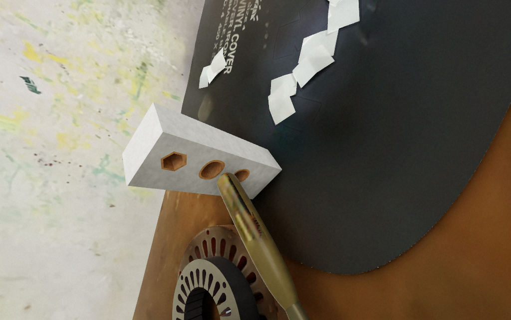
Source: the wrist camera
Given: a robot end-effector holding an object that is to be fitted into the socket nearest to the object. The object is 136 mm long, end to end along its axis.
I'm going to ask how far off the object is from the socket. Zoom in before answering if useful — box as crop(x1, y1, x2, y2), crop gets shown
crop(170, 130, 290, 250)
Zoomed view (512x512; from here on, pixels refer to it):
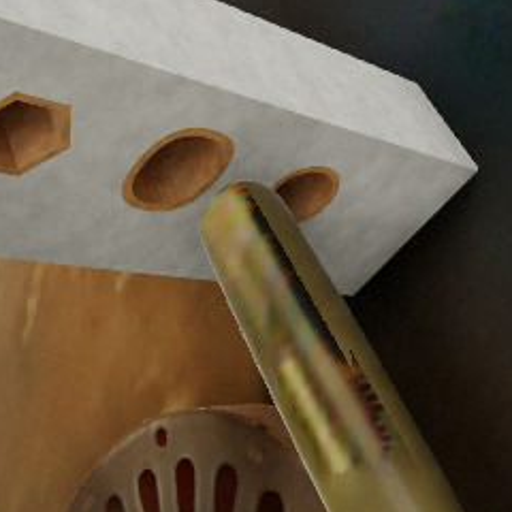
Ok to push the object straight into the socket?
Not yet. Shift the object 4.9 mm left and 2.8 mm to the near side. Then push it straight in.
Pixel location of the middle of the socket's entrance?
[178, 171]
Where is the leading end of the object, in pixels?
[231, 200]
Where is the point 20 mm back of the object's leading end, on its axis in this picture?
[291, 314]
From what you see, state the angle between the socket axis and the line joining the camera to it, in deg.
52
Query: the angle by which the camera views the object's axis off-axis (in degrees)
56
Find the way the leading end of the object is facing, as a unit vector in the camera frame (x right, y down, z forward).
[-0.46, -0.69, 0.56]
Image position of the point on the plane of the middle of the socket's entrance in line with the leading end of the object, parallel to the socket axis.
[215, 167]
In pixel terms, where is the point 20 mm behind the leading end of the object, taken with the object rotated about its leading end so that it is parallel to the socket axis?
[288, 315]
